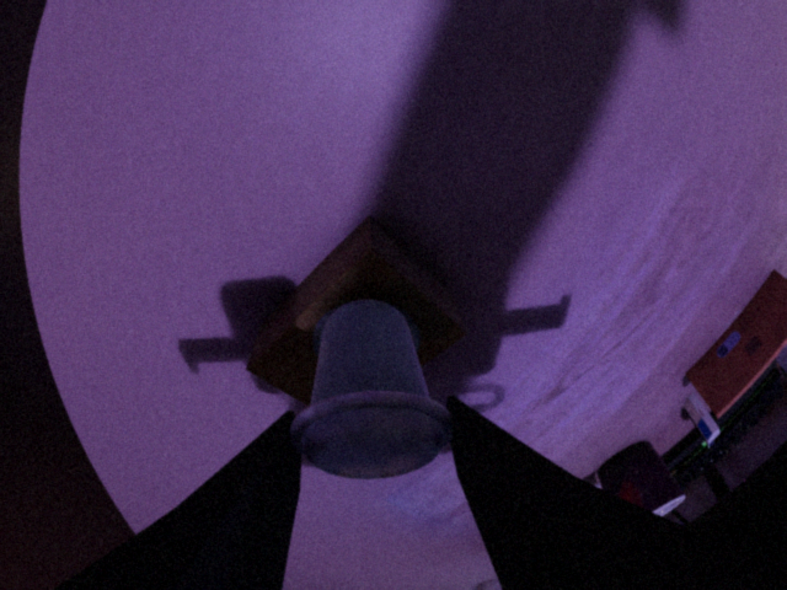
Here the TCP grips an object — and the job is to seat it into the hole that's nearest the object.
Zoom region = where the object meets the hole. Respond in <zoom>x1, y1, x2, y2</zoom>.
<zoom>210, 190, 610, 590</zoom>
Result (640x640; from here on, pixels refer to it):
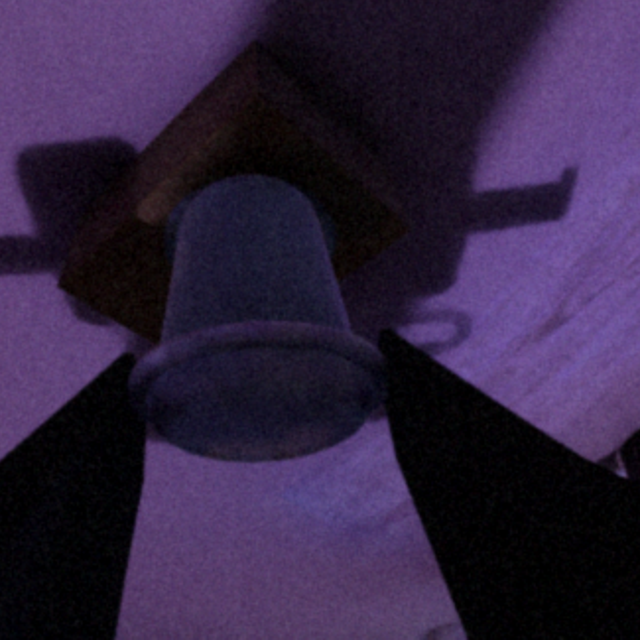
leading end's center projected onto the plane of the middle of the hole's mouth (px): [248, 201]
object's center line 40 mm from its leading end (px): [261, 421]
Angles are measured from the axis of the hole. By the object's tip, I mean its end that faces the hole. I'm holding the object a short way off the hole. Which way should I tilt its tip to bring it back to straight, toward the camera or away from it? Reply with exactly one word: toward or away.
away
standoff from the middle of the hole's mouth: 5.7 mm
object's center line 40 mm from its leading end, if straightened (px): [256, 405]
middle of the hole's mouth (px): [250, 246]
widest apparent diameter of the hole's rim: 149 px
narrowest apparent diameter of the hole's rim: 111 px
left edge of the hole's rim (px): [175, 247]
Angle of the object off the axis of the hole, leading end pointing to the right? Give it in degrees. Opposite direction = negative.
-1
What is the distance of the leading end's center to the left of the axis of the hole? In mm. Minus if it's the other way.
0.0
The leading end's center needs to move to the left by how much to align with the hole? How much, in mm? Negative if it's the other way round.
0.0
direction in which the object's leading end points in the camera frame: [-0.09, -0.65, 0.76]
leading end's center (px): [249, 220]
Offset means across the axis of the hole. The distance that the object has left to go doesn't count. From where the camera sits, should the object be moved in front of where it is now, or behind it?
behind
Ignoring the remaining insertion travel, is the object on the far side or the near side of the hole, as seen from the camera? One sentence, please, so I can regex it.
It is on the near side.
